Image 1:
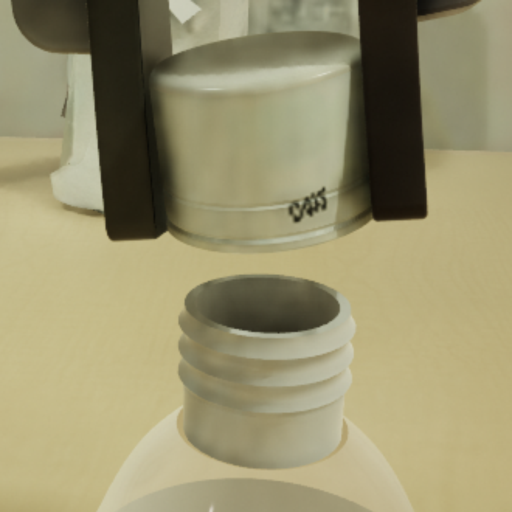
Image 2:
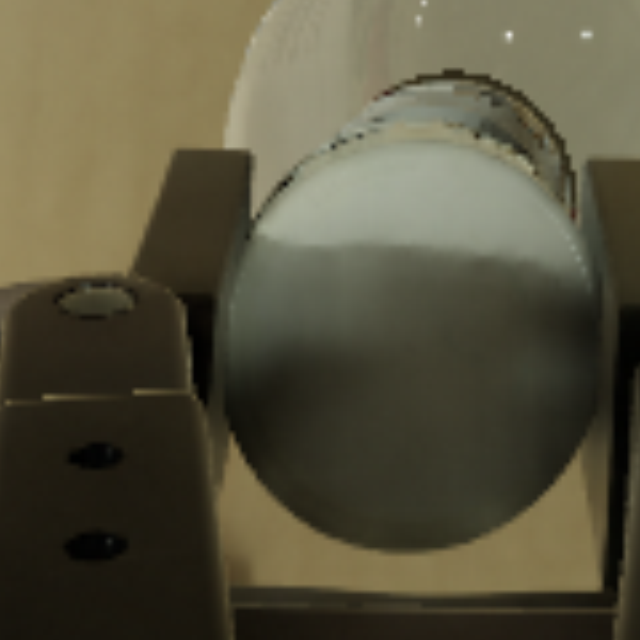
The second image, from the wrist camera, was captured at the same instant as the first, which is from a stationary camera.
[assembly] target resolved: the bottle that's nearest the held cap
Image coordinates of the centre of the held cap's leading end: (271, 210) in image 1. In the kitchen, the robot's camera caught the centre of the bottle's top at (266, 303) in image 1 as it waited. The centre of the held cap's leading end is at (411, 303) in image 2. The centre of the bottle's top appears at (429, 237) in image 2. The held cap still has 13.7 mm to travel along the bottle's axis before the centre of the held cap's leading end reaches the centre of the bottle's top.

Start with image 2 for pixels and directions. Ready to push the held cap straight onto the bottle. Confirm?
Not yet. Swing the held cap's back end 8° to the left and 5° toward the bottom of the picture, pivoting on its leading end. Shift the held cap 3 mm toward the top of the picture. Then slide it straight on.
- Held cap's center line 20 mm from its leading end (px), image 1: (258, 79)
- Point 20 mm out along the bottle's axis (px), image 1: (272, 175)
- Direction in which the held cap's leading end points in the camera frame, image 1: [0.15, 0.90, 0.41]
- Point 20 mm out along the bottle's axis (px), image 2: (402, 280)
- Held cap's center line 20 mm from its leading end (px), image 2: (414, 337)
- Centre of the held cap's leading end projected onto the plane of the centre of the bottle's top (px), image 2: (429, 272)
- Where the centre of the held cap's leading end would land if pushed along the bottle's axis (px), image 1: (267, 295)
